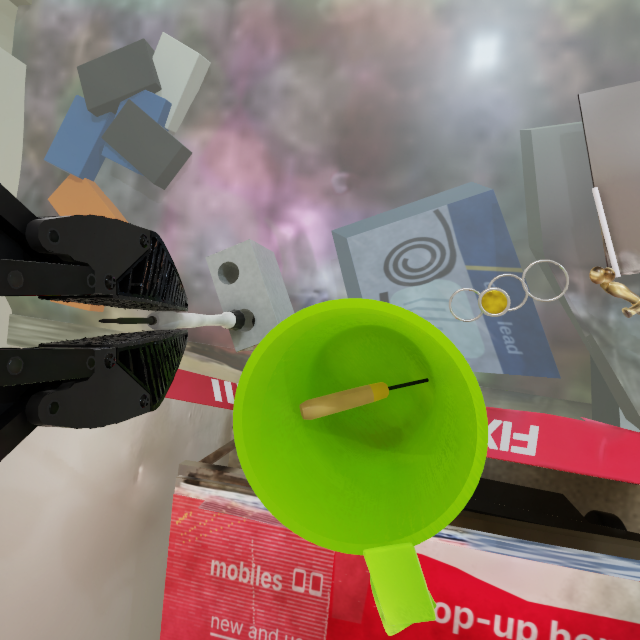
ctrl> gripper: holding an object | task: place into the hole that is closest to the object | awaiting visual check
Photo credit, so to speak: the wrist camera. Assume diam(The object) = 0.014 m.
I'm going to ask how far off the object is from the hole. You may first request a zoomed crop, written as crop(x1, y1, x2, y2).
crop(170, 270, 270, 370)
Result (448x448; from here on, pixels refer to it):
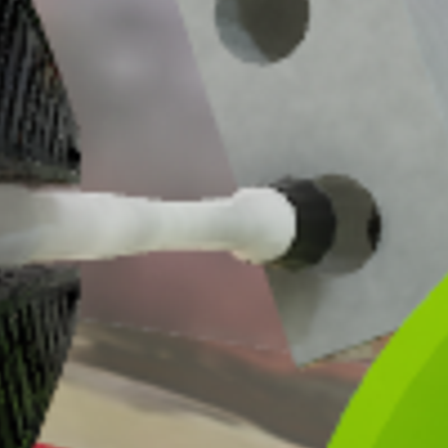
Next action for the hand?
Shift the object 4.5 mm toward the viewer. Then guide it straight in.
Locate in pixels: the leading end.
(294, 224)
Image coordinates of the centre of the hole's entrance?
(331, 226)
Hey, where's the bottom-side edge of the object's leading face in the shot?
(293, 272)
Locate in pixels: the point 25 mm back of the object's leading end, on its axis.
(224, 224)
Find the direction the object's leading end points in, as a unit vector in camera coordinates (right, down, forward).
[0.18, 0.00, 0.98]
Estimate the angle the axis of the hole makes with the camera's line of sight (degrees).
22
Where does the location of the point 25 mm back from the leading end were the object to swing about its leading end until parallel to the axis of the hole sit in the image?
(221, 221)
